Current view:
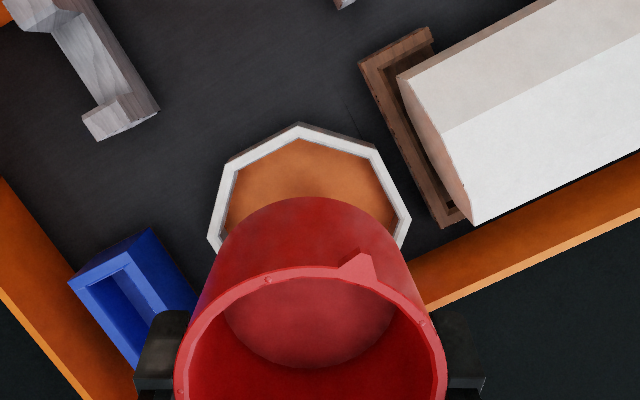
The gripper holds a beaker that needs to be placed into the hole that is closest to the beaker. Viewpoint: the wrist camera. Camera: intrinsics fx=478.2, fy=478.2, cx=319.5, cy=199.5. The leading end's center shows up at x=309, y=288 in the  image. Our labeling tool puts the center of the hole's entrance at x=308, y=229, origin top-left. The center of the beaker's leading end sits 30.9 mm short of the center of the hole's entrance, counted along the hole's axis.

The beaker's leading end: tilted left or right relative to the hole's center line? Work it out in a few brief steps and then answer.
Leading end at x=309, y=288
30 mm back along its center line: x=310, y=353
If it were straight, that would be at x=307, y=351
The difference has a component of 3.5 px right
At about 4.39 px/mm, that's 3.5 / 4.39 = 0.8 mm
Its rear end leans asin(0.8 / 30) = 2° that way, so its leading end points left
So: Left

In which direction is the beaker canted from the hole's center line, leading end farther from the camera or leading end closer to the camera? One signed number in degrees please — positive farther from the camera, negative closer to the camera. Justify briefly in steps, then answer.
Leading end at x=309, y=288
30 mm back along its center line: x=310, y=353
If it were straight, that would be at x=307, y=351
The difference has a component of 2.0 px farther from the camera
At about 3.77 px/mm, that's 2.0 / 3.77 = 0.5 mm
Its rear end leans asin(0.5 / 30) = 1° that way, so its leading end points closer to the camera
So: -1

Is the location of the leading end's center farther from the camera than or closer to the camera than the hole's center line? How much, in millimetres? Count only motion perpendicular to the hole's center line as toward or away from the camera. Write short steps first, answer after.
Leading end at x=309, y=288, hole at x=308, y=229
Gap along the axis ≈ 30.9 mm
Pushed straight in, it lands at x=311, y=246
Its miss has a component of 16.6 px farther from the camera
Scale that way ≈ 2.68 px/mm
Offset = 16.6 / 2.68 = 6.2 mm
So: Farther, 6.2 mm
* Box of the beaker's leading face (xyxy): [211, 196, 406, 369]
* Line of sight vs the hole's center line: 21°
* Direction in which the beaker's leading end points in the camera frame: [-0.03, -0.32, 0.95]
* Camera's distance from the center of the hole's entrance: 16.5 cm
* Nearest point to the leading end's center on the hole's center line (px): x=306, y=268
